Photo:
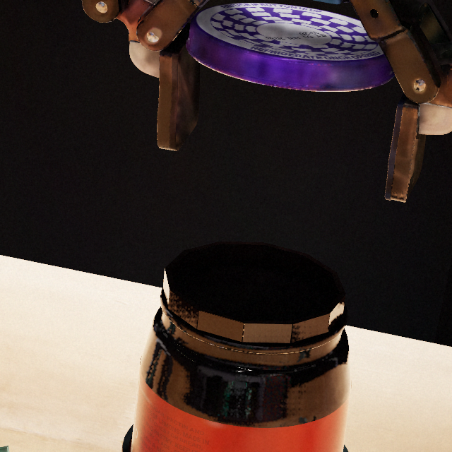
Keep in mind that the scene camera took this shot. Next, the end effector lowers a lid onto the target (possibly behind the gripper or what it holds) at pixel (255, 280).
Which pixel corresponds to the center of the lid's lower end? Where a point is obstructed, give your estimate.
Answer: (290, 58)

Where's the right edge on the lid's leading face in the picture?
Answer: (395, 72)

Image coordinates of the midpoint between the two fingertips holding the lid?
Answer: (287, 181)

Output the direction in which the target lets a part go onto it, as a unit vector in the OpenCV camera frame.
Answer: [-0.10, 0.90, 0.43]

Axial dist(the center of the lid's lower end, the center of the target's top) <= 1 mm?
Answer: No

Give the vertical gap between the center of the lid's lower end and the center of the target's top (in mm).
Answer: 74 mm

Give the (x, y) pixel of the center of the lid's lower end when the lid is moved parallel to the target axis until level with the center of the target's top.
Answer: (266, 266)

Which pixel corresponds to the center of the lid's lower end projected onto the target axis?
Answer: (279, 69)

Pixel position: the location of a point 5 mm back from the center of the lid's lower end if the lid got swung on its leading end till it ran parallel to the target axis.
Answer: (292, 43)

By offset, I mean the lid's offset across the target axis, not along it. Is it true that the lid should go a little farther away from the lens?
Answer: No

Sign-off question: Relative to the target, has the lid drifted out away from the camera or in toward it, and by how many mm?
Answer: Out away from the camera, 11 mm

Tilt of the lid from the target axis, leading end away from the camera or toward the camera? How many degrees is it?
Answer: Toward, 4°

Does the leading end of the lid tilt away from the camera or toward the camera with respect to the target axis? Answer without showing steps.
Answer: Toward

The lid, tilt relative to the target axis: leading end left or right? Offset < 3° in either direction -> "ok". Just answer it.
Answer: ok

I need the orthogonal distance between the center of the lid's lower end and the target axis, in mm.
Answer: 12 mm
